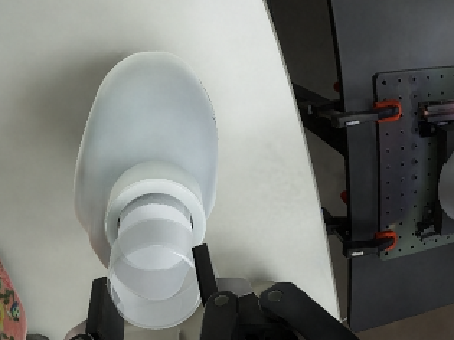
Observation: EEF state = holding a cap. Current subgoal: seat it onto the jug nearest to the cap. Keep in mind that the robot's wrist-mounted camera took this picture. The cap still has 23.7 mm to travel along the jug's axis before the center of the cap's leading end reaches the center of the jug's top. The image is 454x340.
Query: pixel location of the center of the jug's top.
(155, 238)
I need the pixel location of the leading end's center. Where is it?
(156, 261)
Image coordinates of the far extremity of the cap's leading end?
(158, 301)
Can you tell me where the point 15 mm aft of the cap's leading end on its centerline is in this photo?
(156, 277)
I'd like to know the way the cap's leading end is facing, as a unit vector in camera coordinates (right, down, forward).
[-0.01, -0.46, 0.89]
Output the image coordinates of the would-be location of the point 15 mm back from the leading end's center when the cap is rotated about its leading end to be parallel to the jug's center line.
(157, 278)
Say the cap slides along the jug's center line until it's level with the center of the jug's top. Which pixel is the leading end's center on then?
(155, 238)
